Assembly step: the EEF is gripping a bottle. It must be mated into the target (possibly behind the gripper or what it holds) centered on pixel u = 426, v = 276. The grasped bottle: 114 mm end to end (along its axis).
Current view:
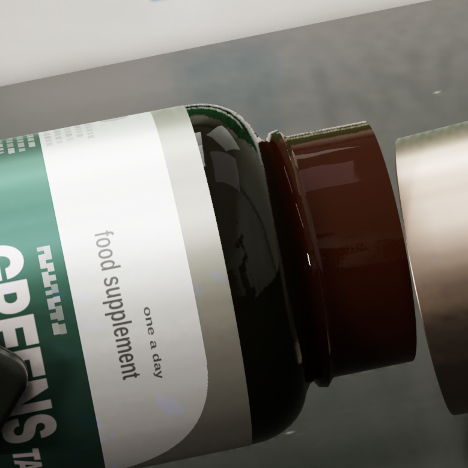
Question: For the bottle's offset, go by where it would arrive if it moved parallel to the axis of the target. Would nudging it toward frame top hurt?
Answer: Yes
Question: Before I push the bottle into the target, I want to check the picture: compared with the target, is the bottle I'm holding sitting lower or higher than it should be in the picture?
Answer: higher
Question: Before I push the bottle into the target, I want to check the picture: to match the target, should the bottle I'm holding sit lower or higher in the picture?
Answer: lower
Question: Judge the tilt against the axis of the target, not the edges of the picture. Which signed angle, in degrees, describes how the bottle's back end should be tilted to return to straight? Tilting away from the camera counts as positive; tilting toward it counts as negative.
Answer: +13.1°
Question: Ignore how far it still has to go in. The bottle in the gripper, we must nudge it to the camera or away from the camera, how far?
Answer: Away from the camera, 3.5 mm.
